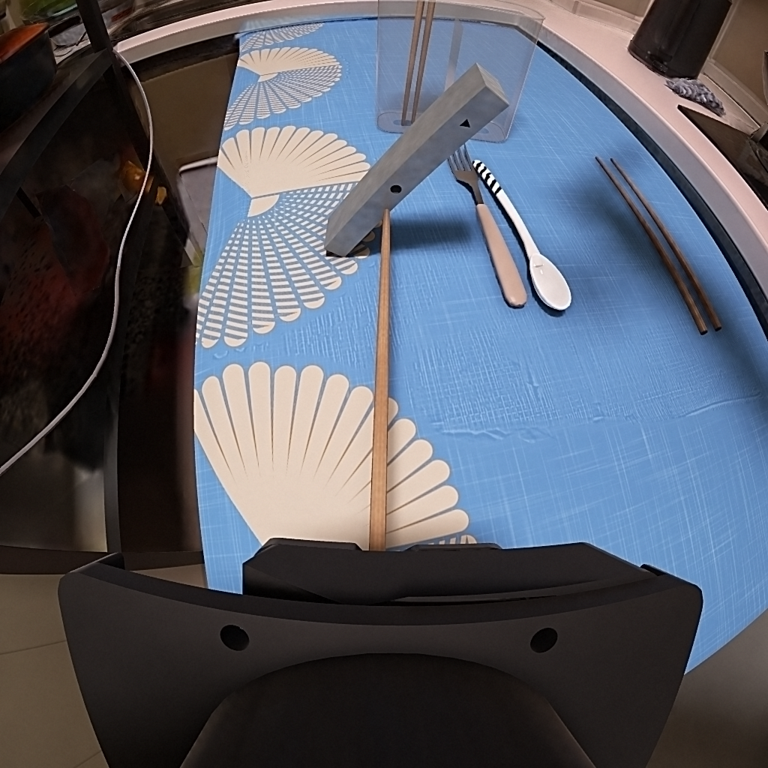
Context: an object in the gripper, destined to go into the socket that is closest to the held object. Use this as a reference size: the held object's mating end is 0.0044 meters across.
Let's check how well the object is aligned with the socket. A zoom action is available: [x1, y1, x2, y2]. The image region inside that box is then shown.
[330, 140, 430, 240]
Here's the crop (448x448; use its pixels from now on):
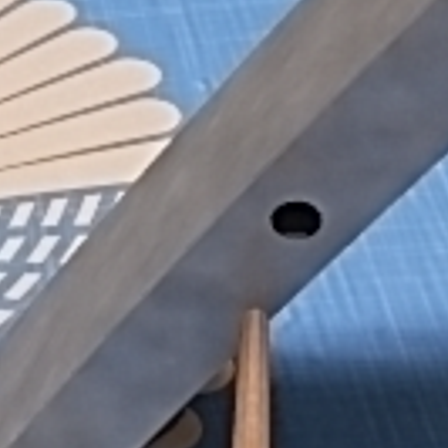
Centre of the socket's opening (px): (296, 220)
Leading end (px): (255, 315)
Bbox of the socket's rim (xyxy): [270, 201, 322, 239]
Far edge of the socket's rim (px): (295, 239)
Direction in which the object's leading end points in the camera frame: [0.02, -0.89, 0.45]
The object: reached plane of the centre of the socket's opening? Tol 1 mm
Yes
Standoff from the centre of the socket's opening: 0.0003 m
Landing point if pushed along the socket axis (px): (255, 314)
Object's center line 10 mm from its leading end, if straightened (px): (253, 364)
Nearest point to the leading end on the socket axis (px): (296, 221)
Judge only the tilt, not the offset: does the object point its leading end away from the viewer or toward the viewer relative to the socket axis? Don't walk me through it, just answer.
Away
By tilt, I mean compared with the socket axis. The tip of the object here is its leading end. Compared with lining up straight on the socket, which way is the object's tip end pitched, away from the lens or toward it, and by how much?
Away from the lens, 5°
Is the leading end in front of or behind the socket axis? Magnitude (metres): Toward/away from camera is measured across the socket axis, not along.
0.0175 m behind
